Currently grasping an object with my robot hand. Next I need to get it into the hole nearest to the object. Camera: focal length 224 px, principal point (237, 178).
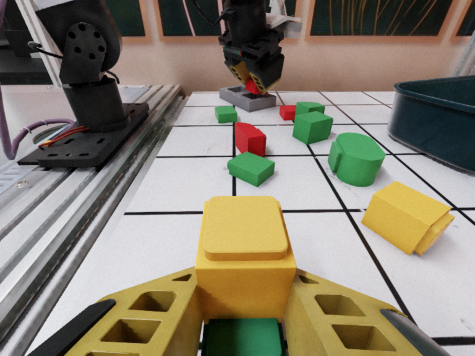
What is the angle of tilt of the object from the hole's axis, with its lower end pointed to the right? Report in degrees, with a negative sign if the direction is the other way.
-10
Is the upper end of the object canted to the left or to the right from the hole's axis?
right
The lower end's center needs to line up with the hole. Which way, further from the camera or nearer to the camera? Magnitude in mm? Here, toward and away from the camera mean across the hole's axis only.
Hard to tell from this view: somewhere between 1.0 mm nearer and 28.0 mm further. I'd look again from closer, or from another side.
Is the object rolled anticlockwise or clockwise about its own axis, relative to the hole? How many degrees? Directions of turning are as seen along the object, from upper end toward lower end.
Can't tell exactly from this view: somewhere between 19° clockwise and 9° anticlockwise. I'd look again from closer, or from another side.
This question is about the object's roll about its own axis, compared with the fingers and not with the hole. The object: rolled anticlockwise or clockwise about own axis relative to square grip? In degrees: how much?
Hard to tell from this view: probably between 35° clockwise and 7° clockwise. A closer look or another angle would help.
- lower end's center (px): (256, 91)
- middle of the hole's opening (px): (254, 95)
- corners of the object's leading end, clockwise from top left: (244, 88), (257, 89), (267, 94), (254, 94)
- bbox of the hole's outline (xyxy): [240, 92, 267, 99]
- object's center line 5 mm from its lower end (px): (256, 88)
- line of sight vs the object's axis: 78°
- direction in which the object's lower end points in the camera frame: [-0.18, 0.81, 0.56]
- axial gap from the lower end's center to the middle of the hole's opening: 7.9 mm
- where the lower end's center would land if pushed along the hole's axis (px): (255, 95)
